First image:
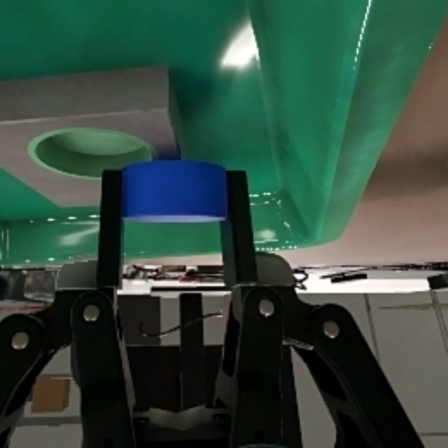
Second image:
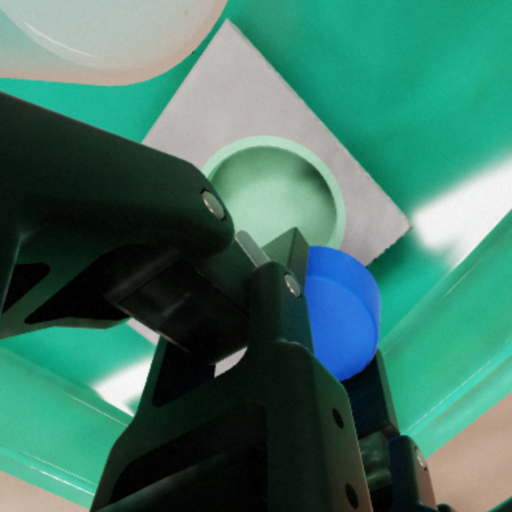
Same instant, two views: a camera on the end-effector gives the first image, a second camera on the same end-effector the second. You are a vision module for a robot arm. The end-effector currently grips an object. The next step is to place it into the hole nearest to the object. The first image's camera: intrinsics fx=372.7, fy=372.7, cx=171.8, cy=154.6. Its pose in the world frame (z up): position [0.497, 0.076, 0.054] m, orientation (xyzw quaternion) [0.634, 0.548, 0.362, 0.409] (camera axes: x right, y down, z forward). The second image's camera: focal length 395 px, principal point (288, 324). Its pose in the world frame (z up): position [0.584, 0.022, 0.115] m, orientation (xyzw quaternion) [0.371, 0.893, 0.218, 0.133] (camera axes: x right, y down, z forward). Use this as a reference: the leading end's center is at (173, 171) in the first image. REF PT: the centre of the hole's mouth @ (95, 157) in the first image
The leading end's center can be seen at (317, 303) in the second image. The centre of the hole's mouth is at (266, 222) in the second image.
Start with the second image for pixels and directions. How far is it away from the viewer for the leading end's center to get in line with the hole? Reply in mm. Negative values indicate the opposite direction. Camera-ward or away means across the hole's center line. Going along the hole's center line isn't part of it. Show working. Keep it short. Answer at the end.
The second image: leading end at (317, 303), hole at (266, 222)
The first image: leading end at (173, 171), hole at (95, 157)
Let g be the gap along the axis, d the offset away from the second image's camera, and s the offset to the right in the second image
s ≈ 19.7 mm
In the second image it looks 14.6 mm out along the axis: 0.28 g + 0.92 d - 0.28 s = 14.6
In the first image it looks 3.0 mm out along the axis: 0.92 g + 0.23 d - 0.32 s = 3.0
Solving: g = 5.0 mm, d = 20.3 mm
Answer: -20.3

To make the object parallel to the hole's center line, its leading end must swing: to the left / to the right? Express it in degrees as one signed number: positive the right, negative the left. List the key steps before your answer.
Leading end at (317, 303)
10 mm back along its center line: (312, 321)
If it were straight, that would be at (317, 318)
The difference has a component of 4.4 px to the left
At about 3.47 px/mm, that's 4.4 / 3.47 = 1.3 mm
Its rear end leans asin(1.3 / 10) = 7° that way, so its leading end points to the right
Answer: -7

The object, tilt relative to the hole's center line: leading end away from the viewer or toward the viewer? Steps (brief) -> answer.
If it were straight, the object would be seen about 26° from end-on
It's seen about 33° from end-on
Its rear end leans 33 - 26 = 7° away from the viewer, so its leading end points toward the viewer
Answer: toward
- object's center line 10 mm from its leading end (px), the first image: (173, 199)
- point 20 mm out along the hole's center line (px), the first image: (90, 211)
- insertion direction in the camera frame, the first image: [-0.01, -0.91, 0.40]
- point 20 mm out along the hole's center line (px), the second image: (256, 243)
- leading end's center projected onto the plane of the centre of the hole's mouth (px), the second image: (318, 296)
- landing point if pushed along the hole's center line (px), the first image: (173, 158)
